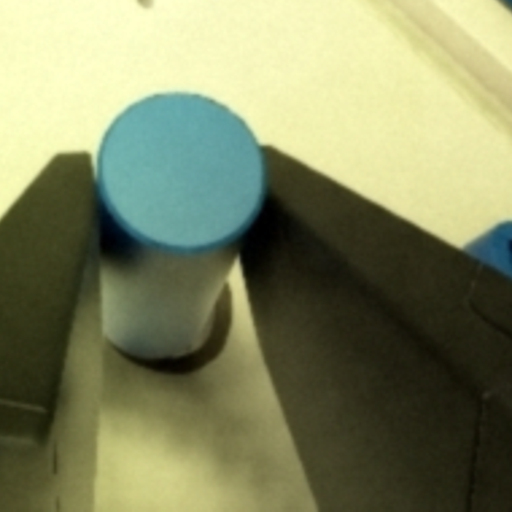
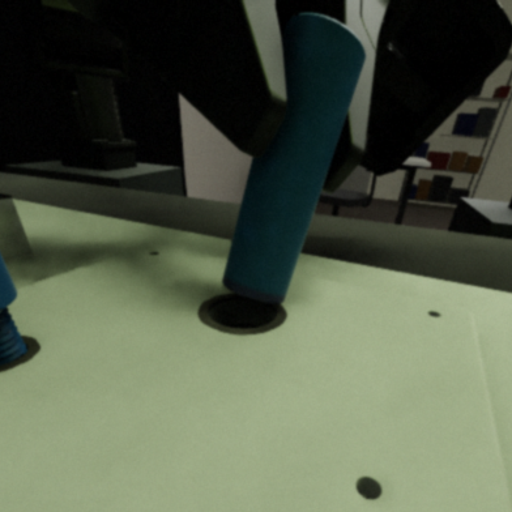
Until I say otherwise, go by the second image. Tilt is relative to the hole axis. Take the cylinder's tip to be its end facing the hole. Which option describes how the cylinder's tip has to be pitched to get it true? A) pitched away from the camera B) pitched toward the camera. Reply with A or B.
A
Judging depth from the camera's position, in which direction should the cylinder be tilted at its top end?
Toward the camera's position
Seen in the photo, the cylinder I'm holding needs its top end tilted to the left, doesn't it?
Yes
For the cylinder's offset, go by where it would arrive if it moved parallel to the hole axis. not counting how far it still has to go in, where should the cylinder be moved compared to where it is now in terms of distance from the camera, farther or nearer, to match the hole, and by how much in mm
nearer, 3 mm
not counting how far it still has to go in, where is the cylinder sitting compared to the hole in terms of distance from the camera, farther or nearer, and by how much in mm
farther, 3 mm
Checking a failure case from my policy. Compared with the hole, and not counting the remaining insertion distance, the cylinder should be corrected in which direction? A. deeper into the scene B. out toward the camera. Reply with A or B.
B
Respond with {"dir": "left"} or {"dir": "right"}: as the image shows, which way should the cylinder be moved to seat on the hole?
{"dir": "left"}
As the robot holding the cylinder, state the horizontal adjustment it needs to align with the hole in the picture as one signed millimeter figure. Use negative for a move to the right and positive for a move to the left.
+2 mm
